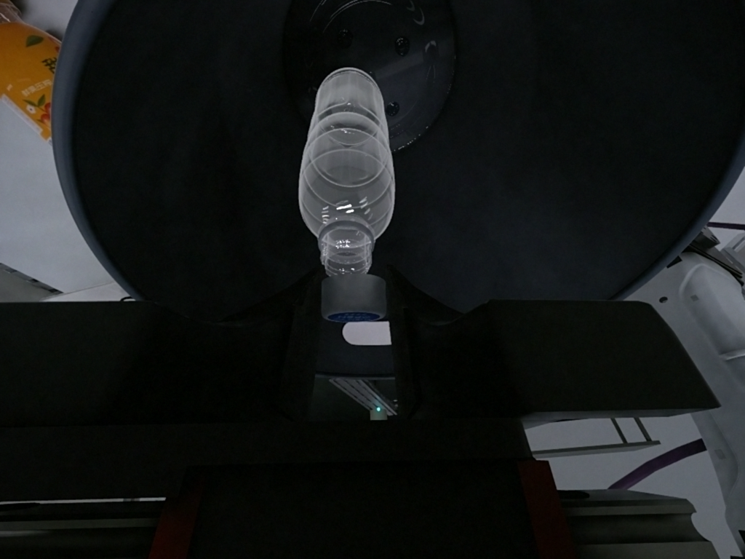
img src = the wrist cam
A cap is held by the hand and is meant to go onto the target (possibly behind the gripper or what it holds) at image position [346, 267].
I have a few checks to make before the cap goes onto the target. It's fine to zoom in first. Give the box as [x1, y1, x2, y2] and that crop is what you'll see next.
[300, 210, 430, 340]
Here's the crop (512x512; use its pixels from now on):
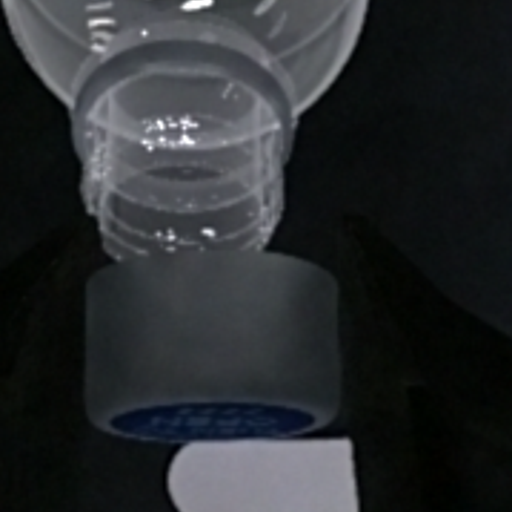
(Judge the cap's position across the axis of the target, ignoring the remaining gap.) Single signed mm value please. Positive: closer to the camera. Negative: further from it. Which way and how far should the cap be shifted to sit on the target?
-3.6
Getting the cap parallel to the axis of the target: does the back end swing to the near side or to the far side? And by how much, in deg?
near side, 20°
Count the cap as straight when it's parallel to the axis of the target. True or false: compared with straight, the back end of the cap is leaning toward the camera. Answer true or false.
false
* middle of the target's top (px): (182, 224)
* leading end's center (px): (212, 290)
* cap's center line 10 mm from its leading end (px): (213, 369)
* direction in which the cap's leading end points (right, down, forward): [-0.03, -0.95, 0.31]
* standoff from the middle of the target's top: 13.8 mm
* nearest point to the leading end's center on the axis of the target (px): (180, 307)
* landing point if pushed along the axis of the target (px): (211, 206)
